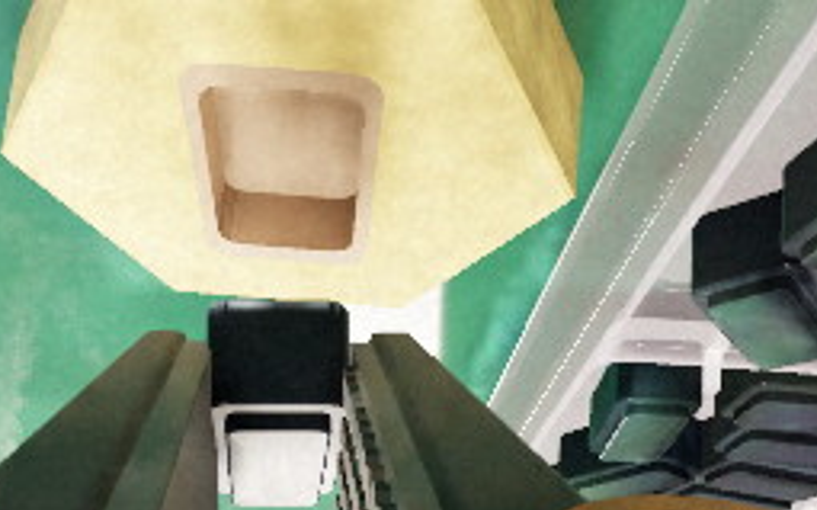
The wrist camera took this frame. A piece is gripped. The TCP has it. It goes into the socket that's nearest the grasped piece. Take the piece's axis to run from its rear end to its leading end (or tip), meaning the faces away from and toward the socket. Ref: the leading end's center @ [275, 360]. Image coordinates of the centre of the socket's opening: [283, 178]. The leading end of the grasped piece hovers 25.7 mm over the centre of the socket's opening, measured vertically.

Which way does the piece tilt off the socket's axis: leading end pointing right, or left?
Left

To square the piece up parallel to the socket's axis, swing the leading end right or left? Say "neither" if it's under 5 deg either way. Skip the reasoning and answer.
Right

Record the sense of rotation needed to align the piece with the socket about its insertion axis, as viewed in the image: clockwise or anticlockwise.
anticlockwise

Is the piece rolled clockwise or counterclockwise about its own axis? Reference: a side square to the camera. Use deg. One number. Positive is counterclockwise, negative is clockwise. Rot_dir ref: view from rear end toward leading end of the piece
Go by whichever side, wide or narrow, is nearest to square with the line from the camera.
-1

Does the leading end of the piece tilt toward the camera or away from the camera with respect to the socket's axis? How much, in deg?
Away, 2 deg

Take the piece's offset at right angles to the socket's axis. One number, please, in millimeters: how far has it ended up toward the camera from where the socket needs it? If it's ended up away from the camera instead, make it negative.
+5.7 mm

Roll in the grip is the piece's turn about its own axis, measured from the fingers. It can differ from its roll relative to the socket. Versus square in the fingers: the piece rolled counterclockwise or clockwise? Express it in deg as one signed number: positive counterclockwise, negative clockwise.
-1
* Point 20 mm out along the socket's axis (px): [265, 333]
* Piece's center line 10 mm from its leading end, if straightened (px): [266, 445]
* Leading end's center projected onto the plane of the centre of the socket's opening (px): [299, 150]
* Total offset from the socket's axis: 5.9 mm
